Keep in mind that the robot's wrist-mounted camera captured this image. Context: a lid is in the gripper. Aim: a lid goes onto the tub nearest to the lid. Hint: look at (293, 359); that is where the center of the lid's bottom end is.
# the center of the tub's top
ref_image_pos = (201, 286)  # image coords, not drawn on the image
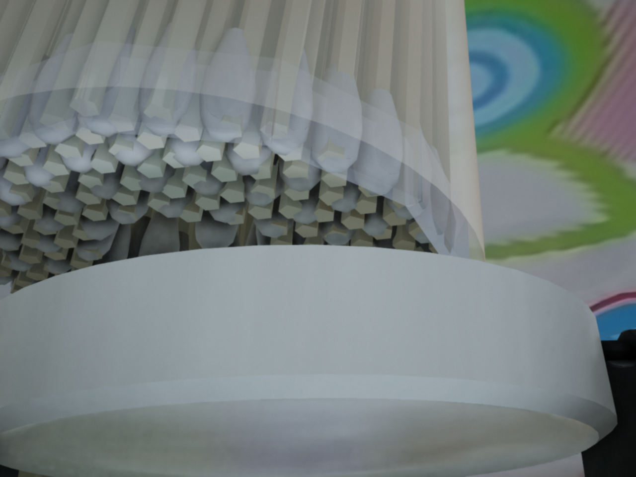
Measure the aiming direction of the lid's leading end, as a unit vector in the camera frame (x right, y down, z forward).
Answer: [-0.03, -0.91, 0.41]
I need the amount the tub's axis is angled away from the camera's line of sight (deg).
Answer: 64.8
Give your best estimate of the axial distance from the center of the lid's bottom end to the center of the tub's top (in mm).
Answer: 6.0
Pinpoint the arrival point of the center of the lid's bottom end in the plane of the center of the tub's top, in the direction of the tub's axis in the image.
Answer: (297, 302)
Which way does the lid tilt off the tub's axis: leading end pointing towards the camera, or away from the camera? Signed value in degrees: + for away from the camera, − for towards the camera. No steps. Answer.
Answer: -4.8
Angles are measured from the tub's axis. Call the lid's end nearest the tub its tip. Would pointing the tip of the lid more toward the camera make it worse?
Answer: Yes
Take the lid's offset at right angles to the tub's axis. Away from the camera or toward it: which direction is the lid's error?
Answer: Away from the camera.
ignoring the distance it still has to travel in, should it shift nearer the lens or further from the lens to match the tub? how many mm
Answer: nearer the lens, 1.4 mm
